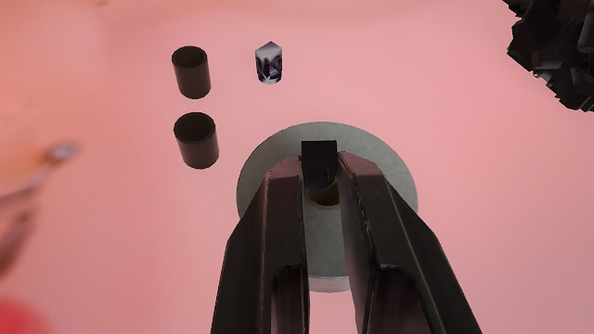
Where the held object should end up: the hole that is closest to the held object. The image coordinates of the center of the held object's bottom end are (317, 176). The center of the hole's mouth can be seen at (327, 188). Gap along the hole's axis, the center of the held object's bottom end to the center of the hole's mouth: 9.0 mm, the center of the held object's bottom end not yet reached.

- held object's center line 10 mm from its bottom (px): (318, 161)
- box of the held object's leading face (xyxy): [299, 161, 334, 193]
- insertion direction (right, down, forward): [-0.01, 0.57, 0.82]
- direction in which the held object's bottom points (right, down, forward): [0.01, 0.47, 0.88]
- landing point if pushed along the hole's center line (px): (315, 191)
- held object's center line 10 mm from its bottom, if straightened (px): (319, 158)

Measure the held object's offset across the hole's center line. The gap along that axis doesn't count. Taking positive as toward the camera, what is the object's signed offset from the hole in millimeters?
+1.7 mm

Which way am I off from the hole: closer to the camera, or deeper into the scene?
Closer to the camera.

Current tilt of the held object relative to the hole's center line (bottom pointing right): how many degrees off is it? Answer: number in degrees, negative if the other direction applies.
0

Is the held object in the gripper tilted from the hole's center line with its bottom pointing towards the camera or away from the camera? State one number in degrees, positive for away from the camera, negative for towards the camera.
7

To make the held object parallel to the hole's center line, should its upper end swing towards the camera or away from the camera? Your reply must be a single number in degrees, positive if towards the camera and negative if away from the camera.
-7

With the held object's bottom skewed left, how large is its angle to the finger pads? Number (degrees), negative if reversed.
0

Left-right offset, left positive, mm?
3.8 mm

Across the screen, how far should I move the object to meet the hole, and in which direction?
3.8 mm to the right
